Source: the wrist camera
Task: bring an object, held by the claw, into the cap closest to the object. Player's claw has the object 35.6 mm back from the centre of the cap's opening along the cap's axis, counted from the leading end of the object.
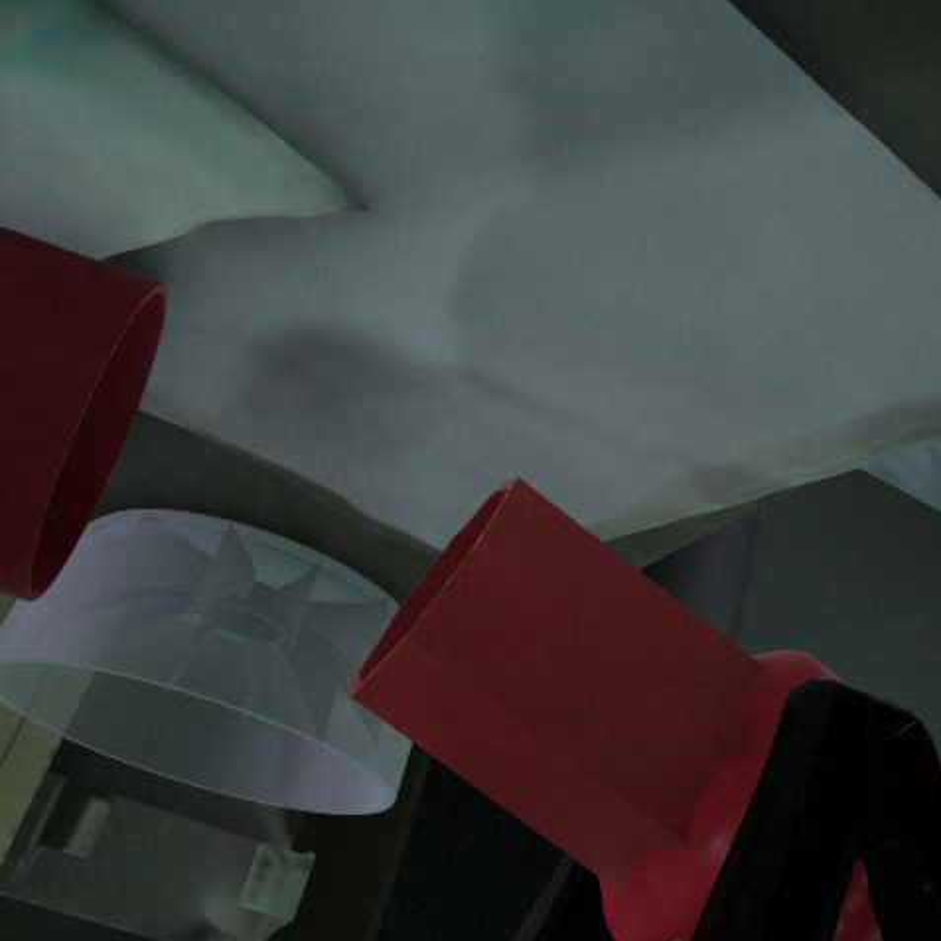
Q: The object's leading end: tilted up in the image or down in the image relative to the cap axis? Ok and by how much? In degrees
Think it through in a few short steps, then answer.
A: Leading end at (432, 581)
50 mm back along its center line: (802, 858)
If it were straight, that would be at (853, 716)
The difference has a component of 149.5 px down in the image
At about 9.4 px/mm, that's 149.5 / 9.4 = 15.9 mm
Its rear end leans asin(15.9 / 50) = 19° that way, so its leading end points up in the image
Final answer: up, 19 deg
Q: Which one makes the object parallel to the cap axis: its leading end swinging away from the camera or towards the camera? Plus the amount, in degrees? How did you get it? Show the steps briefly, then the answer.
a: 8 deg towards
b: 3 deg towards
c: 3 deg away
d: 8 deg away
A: If it were straight, the object would be seen about 98° from end-on
It's seen about 95° from end-on
Its rear end leans 98 - 95 = 3° towards the camera, so its leading end points away from the camera
Final answer: b
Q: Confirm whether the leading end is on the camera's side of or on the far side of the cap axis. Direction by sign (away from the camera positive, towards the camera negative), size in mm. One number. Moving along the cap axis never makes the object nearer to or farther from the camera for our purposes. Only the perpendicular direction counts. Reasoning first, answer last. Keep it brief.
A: Leading end at (432, 581), cap at (102, 439)
Gap along the axis ≈ 35.6 mm
Pushed straight in, it lands at (80, 468)
Its miss has a component of 9.0 px towards the camera
Scale that way ≈ 1.59 px/mm
Offset = 9.0 / 1.59 = 5.7 mm
Final answer: -5.7
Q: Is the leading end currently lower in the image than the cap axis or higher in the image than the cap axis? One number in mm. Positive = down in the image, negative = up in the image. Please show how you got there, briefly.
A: Leading end at (432, 581), cap at (102, 439)
Gap along the axis ≈ 35.6 mm
Pushed straight in, it lands at (80, 468)
Its miss has a component of 34.5 px down in the image
Scale that way ≈ 10.41 px/mm
Offset = 34.5 / 10.41 = 3.3 mm
Final answer: 3.3
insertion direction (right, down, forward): [-0.91, -0.34, -0.23]
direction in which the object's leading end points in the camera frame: [-0.78, -0.62, -0.12]
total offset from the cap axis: 6.6 mm
